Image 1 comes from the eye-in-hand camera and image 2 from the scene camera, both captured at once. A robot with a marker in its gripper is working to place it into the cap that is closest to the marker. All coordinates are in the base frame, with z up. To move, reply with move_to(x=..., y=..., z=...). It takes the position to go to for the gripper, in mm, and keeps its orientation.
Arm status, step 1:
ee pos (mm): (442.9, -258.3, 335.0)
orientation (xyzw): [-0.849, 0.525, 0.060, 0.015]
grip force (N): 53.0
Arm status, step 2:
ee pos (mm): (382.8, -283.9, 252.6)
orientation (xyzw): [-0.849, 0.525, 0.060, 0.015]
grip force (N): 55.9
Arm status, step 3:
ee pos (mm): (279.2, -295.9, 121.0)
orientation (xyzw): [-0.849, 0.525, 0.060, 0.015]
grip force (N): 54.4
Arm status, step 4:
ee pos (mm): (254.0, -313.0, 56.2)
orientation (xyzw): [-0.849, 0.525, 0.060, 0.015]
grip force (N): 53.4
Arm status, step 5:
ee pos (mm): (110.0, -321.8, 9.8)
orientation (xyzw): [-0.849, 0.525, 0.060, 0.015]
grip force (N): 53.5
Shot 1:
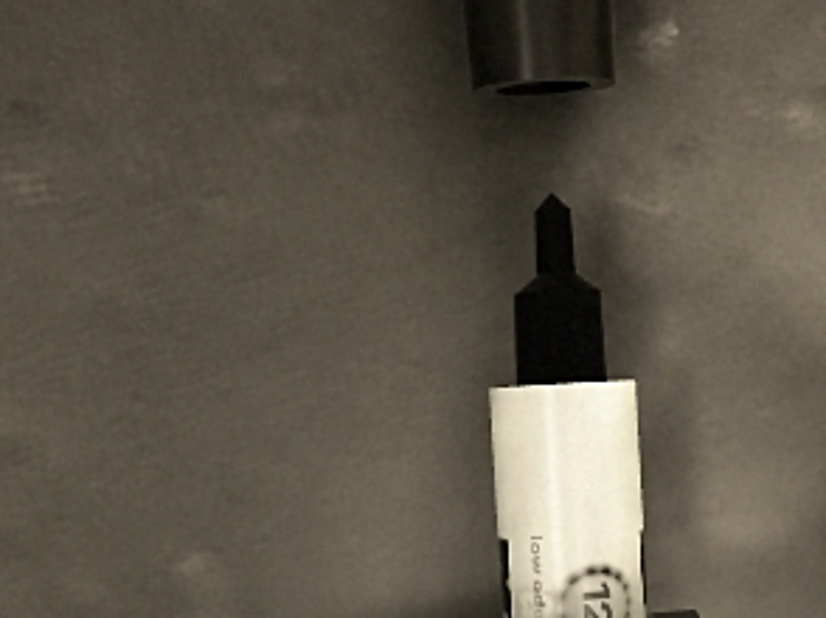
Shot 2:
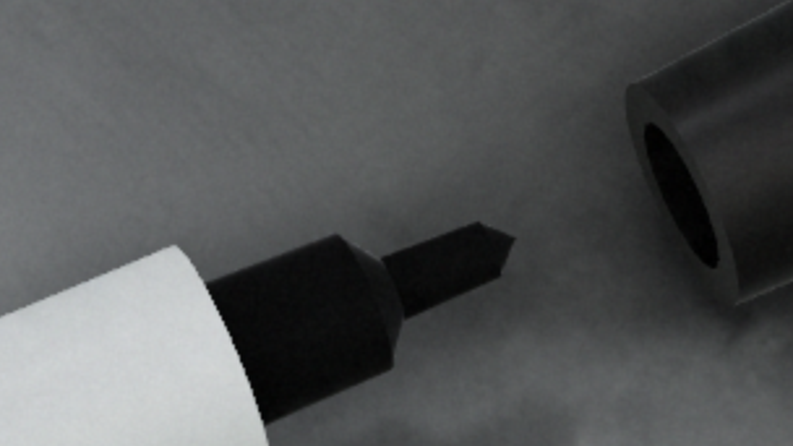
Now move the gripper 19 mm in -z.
move_to(x=110.0, y=-321.8, z=-9.2)

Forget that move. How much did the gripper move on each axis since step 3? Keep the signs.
(-169.2, -25.9, -111.2)
